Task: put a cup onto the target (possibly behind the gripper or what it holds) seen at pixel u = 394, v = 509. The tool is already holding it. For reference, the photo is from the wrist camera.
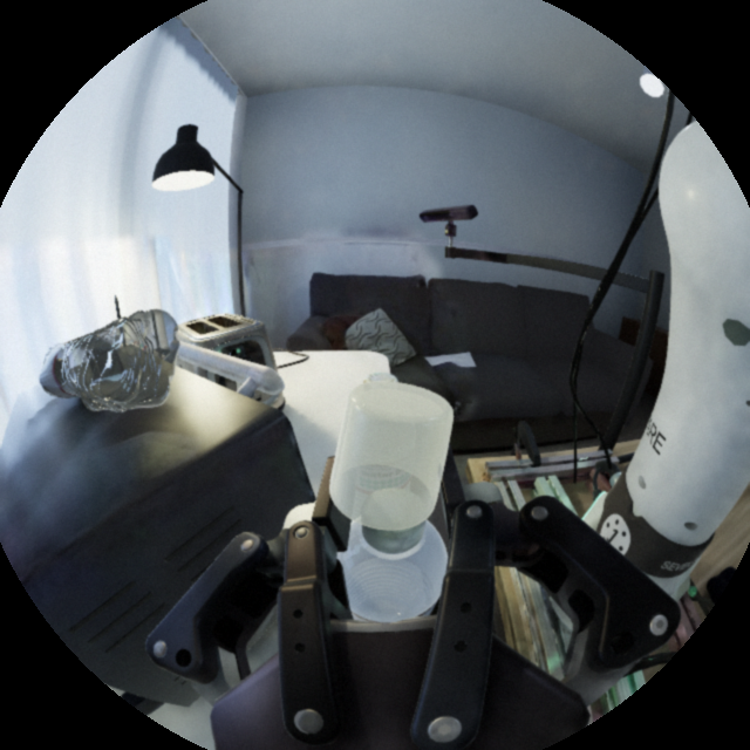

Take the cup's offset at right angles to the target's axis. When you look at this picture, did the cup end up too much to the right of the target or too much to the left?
left

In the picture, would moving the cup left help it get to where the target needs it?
No

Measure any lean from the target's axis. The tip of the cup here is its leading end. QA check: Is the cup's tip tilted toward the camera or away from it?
The tip is tilted 8° toward the camera.

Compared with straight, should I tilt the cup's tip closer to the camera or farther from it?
Farther from the camera.

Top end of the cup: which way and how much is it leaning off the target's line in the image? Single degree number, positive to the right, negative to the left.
8°

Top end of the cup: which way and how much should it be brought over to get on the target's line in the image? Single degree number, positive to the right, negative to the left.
-8°

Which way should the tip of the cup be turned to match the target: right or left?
Right

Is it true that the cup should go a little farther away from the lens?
Yes
